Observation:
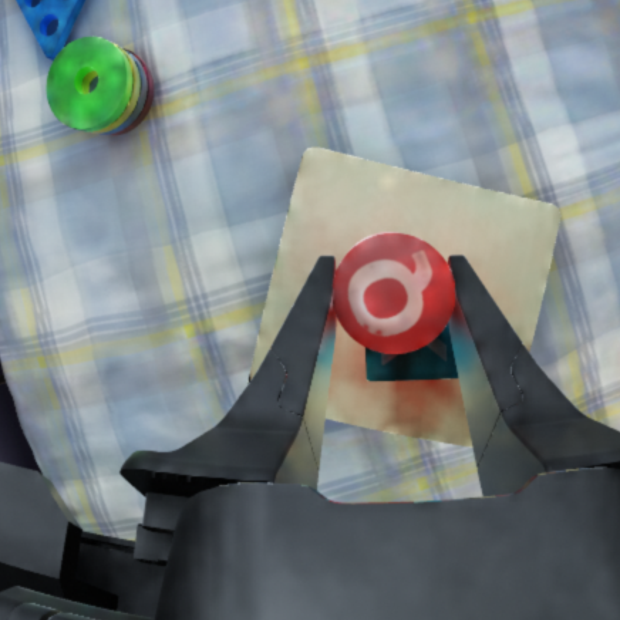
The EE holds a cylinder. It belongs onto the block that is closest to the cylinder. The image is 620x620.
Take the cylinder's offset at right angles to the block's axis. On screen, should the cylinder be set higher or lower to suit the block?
lower

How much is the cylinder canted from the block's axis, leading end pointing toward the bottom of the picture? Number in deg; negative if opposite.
0
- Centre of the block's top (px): (413, 334)
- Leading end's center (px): (390, 283)
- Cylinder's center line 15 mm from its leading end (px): (392, 288)
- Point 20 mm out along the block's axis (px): (419, 348)

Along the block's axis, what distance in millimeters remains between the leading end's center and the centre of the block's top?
Unclear from nearly end-on: roughly 0 to 12 mm. A look from the side would settle it.
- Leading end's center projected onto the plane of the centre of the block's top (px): (389, 282)
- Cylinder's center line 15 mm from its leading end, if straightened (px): (392, 289)
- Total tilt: 0°
